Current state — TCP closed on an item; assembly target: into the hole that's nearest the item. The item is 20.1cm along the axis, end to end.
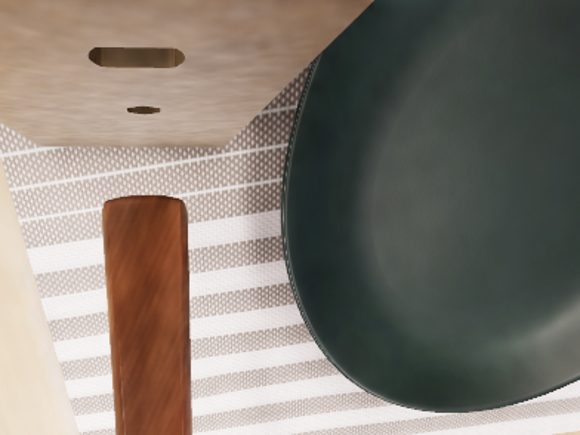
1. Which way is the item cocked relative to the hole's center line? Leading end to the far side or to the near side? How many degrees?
27 deg to the far side
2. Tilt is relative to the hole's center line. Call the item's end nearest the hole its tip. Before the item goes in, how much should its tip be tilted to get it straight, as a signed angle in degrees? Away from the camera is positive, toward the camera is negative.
-27°
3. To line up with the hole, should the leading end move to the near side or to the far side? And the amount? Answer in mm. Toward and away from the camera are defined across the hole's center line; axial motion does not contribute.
8.7 mm to the far side
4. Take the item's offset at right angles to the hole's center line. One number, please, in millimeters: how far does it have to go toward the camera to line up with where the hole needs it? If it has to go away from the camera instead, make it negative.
-8.7 mm
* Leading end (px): [144, 200]
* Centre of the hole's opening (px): [137, 58]
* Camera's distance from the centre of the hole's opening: 9.8 cm
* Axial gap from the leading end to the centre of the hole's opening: 22.8 mm
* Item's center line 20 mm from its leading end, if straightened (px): [148, 307]
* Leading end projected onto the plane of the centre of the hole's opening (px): [137, 40]
